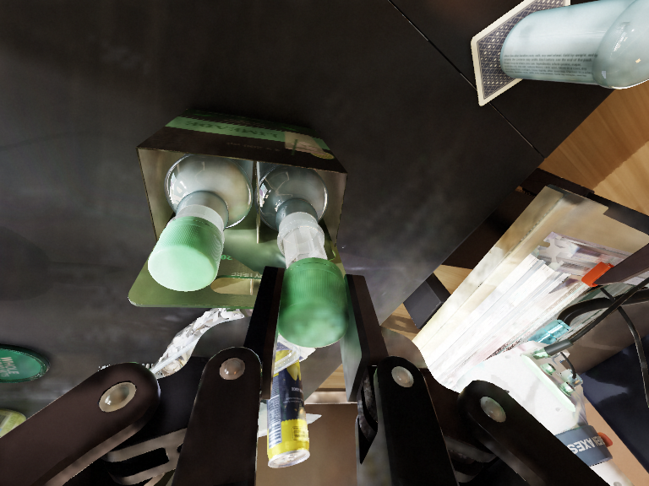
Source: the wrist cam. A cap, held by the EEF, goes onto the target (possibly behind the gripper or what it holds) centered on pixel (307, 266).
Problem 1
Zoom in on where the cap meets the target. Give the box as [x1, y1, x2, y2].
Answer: [220, 200, 400, 380]
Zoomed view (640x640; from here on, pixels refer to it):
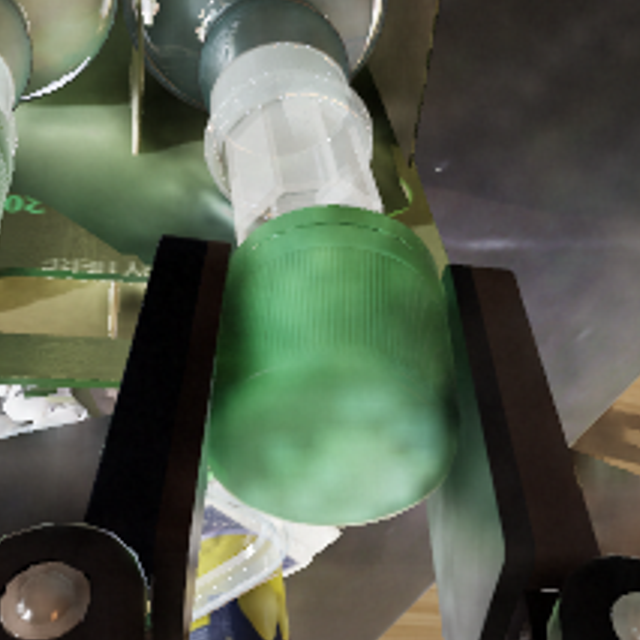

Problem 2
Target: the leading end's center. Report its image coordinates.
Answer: (333,289)

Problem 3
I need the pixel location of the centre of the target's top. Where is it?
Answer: (311,238)

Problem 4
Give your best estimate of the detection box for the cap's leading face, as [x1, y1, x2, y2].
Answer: [224, 203, 439, 365]

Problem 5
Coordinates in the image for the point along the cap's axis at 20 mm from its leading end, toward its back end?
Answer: (331,430)

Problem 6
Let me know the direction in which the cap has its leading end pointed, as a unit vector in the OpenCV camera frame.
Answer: [-0.03, -0.54, 0.84]

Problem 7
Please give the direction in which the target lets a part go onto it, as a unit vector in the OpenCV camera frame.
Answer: [-0.20, -0.59, 0.78]

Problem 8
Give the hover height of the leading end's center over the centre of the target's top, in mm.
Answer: 14.4 mm

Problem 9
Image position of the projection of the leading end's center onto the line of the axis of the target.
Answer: (329,319)

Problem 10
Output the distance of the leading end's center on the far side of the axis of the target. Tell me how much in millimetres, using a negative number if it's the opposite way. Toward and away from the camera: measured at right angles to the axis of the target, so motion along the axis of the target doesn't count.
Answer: -4.7

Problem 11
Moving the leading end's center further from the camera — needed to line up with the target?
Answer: yes

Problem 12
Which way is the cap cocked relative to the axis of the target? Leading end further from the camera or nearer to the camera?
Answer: further

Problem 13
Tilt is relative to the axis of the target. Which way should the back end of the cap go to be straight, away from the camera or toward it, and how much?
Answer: Away from the camera, 5.5 degrees.

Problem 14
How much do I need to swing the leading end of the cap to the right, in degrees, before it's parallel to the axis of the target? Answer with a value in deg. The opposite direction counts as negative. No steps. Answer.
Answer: -9.3
